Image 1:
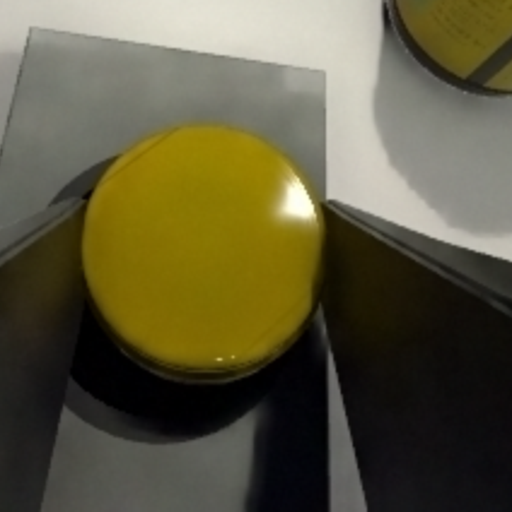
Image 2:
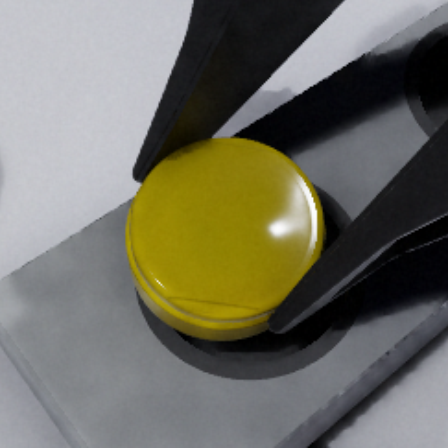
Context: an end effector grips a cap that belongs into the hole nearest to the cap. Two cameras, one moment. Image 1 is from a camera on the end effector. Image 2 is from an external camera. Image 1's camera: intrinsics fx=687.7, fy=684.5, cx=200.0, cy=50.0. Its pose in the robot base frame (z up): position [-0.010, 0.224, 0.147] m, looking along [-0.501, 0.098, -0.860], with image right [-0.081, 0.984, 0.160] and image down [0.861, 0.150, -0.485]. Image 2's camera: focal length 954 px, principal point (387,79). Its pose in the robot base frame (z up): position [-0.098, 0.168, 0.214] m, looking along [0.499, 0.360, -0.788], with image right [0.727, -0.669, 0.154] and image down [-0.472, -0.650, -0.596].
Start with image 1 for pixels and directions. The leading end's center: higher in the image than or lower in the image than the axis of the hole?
higher
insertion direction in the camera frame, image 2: [-0.15, 0.60, 0.79]
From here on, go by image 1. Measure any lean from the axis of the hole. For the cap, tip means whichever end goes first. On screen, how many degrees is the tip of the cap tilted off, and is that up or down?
2°, down
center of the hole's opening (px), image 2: (253,266)
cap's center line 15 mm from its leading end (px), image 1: (205,234)
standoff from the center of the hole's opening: 4.0 mm
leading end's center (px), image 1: (202,260)
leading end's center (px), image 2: (224,248)
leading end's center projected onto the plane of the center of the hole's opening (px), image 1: (198,265)
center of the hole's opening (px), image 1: (164,281)
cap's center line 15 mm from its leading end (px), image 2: (229,222)
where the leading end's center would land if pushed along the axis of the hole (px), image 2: (223,256)
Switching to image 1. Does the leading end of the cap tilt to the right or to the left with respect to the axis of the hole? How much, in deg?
right, 8°
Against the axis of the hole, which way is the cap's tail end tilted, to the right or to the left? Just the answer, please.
left
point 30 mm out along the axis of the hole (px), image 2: (260,197)
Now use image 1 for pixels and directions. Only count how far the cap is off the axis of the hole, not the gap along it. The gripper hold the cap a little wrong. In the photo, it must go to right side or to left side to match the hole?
Left side
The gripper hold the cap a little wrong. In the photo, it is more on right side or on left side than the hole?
Right side
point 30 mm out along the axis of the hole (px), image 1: (189,239)
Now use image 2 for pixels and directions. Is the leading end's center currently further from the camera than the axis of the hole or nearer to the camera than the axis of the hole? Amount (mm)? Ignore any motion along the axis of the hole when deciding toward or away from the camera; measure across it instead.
further, 2.1 mm
